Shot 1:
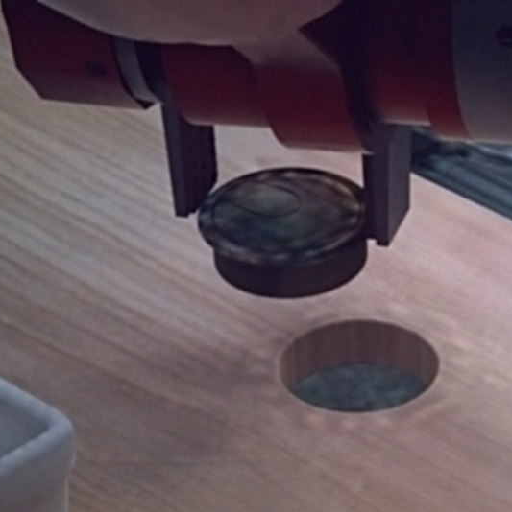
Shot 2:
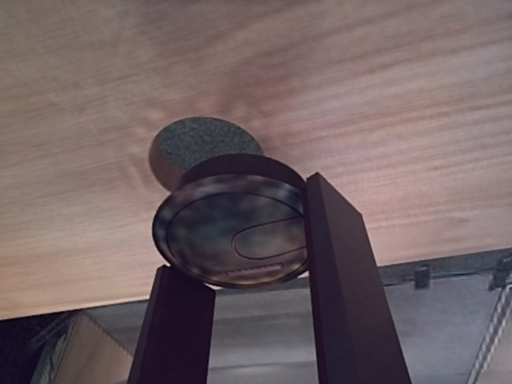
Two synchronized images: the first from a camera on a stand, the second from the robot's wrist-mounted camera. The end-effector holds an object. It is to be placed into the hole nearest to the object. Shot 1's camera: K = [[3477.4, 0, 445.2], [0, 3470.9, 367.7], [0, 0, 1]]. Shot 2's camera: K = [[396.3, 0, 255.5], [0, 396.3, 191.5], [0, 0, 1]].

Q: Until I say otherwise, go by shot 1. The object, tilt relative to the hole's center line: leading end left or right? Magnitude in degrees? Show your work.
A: Leading end at x=290, y=256
10 mm back along its center line: x=289, y=226
If it were straight, that would be at x=289, y=226
The difference has a component of 0.4 px left
At about 3.67 px/mm, that's 0.4 / 3.67 = 0.1 mm
Its rear end leans asin(0.1 / 10) = 1° that way, so its leading end points right
So: Right, 1°
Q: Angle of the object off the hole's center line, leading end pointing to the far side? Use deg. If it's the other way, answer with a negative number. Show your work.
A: If it were straight, the object would be seen about 57° from end-on
It's seen about 57° from end-on
Its rear end leans 57 - 57 = 0°
So: 0
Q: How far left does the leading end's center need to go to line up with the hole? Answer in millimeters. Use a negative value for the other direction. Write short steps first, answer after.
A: Leading end at x=290, y=256, hole at x=358, y=364
Gap along the axis ≈ 31.7 mm
Pushed straight in, it lands at x=294, y=350
Its miss has a component of 63.1 px left
Scale that way ≈ 3.58 px/mm
Offset = 63.1 / 3.58 = 17.6 mm
So: -17.6
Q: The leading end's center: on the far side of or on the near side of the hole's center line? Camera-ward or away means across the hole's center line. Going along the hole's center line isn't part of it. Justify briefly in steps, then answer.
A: Shot 1: leading end at x=290, y=256, hole at x=358, y=364
Shot 2: leading end at x=243, y=206, hole at x=207, y=166
Let g be the gap along the axis, d the offset away from shot 1's camera, and s the offset to the right in shot 1
s ≈ -17.6 mm
In shot 1 it looks 30.3 mm out along the axis: 0.82 g + 0.58 d + 0.01 s = 30.3
In shot 2 it looks 12.6 mm across the axis (right is positive): 0.96 d - 0.29 s = 12.6
Solving: g = 31.6 mm, d = 7.8 mm
So: Far side
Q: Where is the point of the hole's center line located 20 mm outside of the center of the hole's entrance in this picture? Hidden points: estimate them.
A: x=356, y=305
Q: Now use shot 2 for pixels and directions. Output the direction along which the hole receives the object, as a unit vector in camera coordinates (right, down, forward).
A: [0.02, -0.71, 0.71]
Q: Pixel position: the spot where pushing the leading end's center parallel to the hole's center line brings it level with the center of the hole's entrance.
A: x=247, y=142
